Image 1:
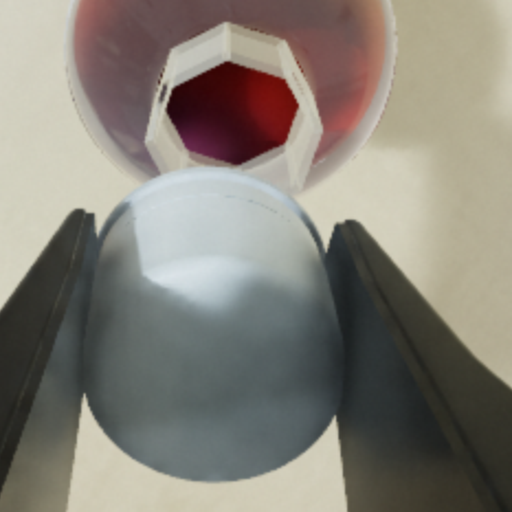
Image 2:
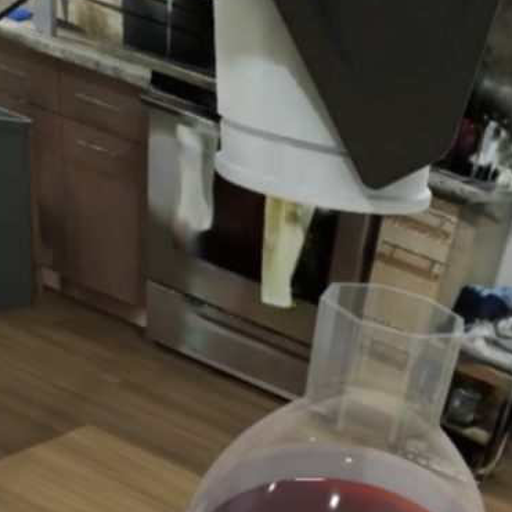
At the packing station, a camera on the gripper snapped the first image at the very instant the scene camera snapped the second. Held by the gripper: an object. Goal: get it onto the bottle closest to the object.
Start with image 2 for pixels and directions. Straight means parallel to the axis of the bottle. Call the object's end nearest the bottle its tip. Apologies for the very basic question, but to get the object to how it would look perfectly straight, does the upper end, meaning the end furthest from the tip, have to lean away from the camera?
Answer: Yes

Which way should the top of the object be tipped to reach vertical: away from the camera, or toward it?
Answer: away

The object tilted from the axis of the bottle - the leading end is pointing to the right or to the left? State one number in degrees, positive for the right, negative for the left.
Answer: 5.4

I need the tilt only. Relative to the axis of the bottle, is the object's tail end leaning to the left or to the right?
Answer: left

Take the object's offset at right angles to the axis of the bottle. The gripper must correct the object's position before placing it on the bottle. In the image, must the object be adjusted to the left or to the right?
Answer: To the right

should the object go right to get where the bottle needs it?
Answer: yes
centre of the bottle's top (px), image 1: x=233, y=136
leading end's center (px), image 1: x=208, y=272
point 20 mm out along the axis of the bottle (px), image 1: x=234, y=184
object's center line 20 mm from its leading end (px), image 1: x=210, y=362
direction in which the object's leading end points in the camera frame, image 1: [0.02, -0.33, 0.94]
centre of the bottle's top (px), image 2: x=397, y=308
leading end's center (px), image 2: x=327, y=185
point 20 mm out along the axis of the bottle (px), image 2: x=425, y=186
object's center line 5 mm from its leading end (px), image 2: x=329, y=150
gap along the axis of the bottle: 16.0 mm
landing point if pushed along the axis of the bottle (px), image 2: x=312, y=286
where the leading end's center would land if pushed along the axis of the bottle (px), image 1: x=209, y=226

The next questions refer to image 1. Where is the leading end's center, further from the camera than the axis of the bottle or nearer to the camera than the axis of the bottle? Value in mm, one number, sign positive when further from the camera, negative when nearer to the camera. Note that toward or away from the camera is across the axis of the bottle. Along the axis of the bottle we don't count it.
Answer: 14.1

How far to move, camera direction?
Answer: 14.1 mm toward the camera.
